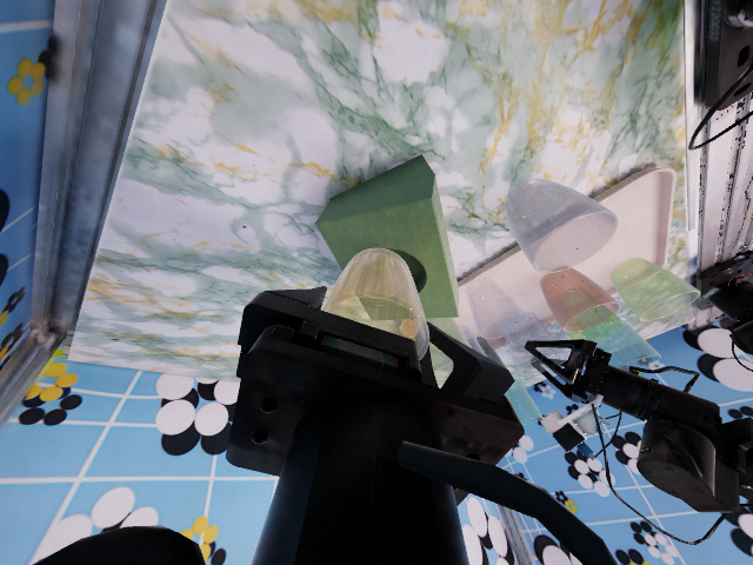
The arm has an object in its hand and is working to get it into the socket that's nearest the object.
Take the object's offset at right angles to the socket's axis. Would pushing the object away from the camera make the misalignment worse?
No
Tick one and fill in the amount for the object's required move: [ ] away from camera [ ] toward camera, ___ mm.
Away from camera, 10.2 mm
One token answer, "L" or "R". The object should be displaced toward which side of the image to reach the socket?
R
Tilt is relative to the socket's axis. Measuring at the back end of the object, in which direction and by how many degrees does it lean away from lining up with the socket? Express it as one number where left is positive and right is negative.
-6°
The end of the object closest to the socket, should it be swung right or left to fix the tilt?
It should be swung right.
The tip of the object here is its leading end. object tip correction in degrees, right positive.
6
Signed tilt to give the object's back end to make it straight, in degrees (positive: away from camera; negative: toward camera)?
+14°
